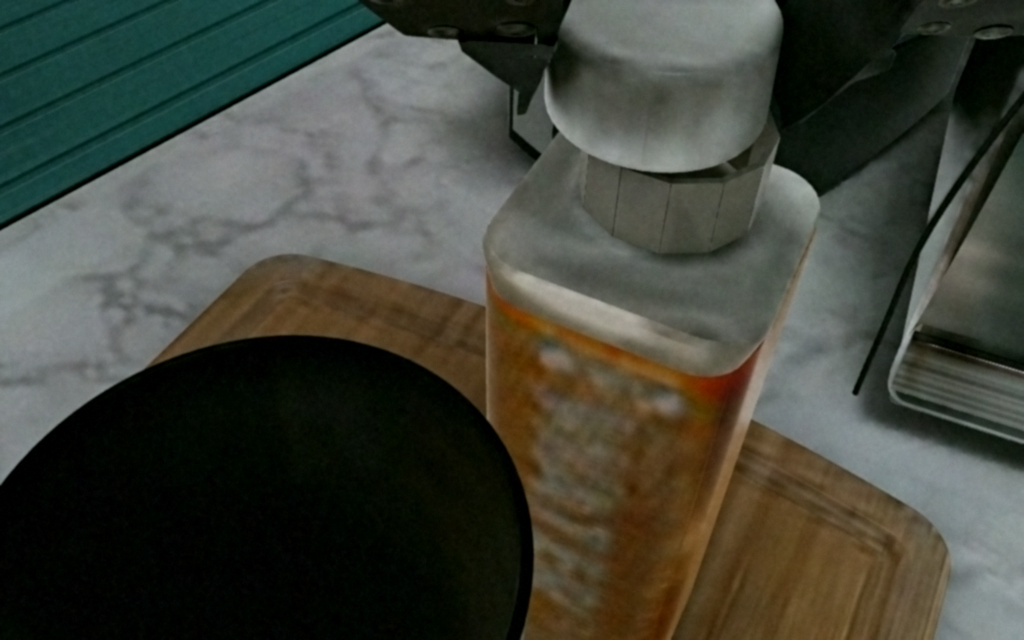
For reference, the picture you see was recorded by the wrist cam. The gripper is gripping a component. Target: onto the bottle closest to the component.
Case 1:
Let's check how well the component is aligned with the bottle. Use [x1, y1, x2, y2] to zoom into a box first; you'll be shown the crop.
[460, 0, 930, 470]
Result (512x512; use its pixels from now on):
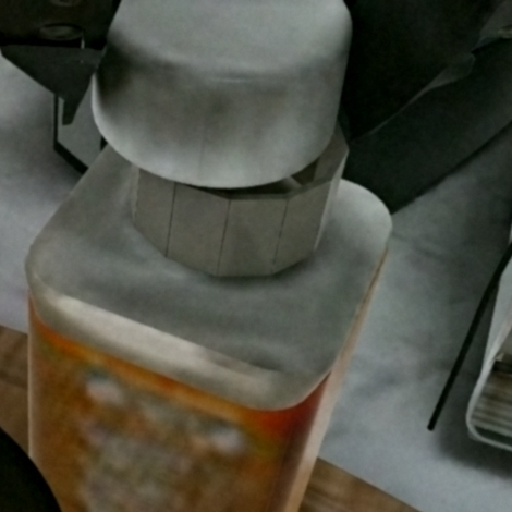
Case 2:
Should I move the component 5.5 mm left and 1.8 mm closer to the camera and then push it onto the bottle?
No. That move goes the wrong way. Shift the component 5.5 mm right and 1.8 mm closer to the camera. Then guide it straight on.
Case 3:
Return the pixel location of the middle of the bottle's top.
(240, 133)
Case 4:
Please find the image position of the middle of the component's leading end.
(211, 114)
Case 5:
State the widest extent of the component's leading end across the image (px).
241 px
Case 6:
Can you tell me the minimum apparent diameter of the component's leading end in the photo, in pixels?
143 px
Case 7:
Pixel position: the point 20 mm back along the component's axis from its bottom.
(226, 11)
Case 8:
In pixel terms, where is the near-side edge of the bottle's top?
(231, 200)
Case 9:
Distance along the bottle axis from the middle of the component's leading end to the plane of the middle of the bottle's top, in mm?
1.9 mm
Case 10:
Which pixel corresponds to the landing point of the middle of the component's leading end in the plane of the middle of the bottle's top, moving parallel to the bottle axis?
(210, 123)
